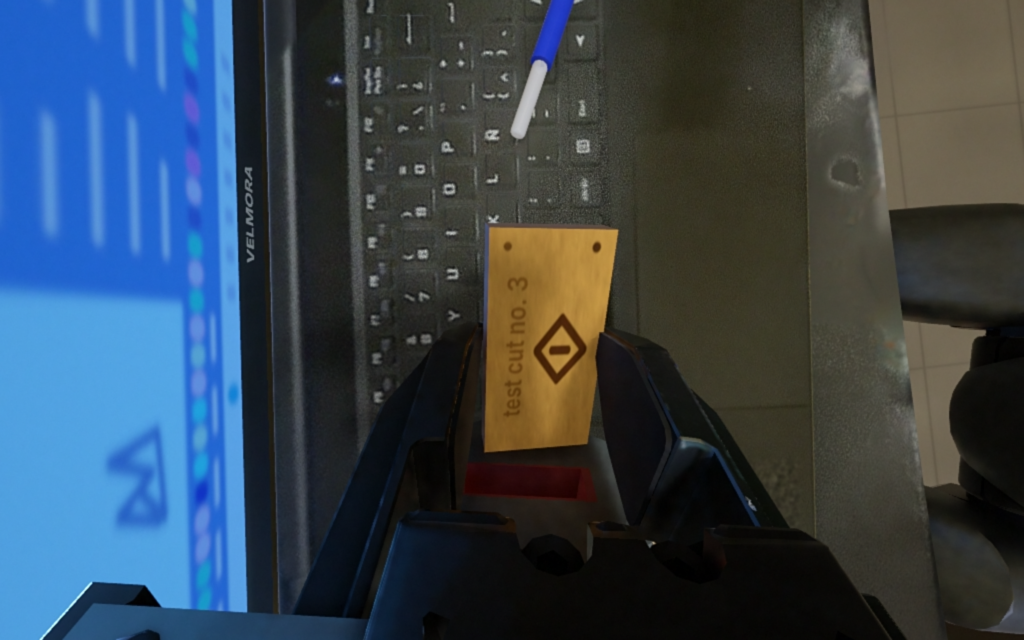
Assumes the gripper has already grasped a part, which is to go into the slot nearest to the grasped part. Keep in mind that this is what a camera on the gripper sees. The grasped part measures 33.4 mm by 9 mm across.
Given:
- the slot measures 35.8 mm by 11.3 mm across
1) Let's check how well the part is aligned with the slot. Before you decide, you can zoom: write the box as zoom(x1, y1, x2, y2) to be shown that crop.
zoom(410, 140, 850, 580)
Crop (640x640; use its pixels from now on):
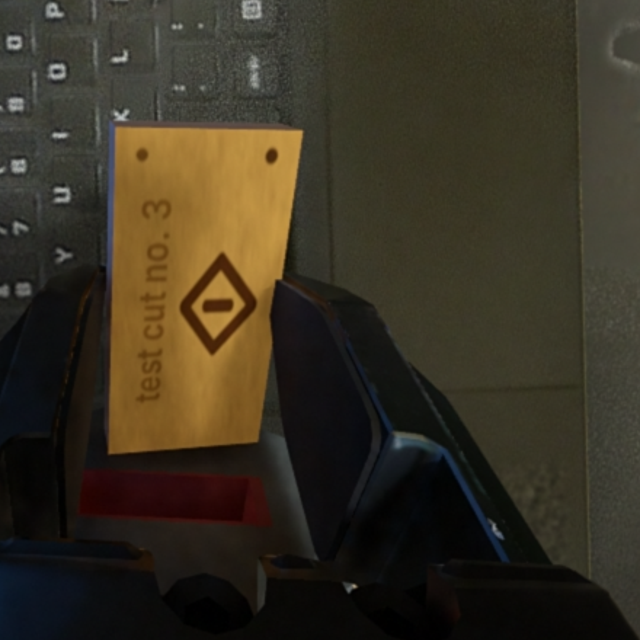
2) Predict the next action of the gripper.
Roll the part 11° clockwise, as seen from its rear end. Shift the part 2.1 mm left and 14.8 mm closer to the camera. Then guide it straight in.
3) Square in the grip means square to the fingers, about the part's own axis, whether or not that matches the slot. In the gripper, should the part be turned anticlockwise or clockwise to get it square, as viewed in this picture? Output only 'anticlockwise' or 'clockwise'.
clockwise
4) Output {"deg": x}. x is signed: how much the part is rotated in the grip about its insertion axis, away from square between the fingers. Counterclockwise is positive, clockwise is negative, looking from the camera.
{"deg": 11}
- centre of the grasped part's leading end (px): [180, 434]
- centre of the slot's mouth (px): [165, 495]
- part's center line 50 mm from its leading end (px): [197, 222]
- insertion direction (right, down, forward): [-0.06, 0.93, 0.35]
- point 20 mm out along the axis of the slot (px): [172, 412]
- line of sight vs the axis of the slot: 46°
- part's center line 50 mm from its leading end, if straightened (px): [200, 221]
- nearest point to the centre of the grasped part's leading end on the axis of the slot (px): [166, 482]
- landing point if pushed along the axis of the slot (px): [179, 446]
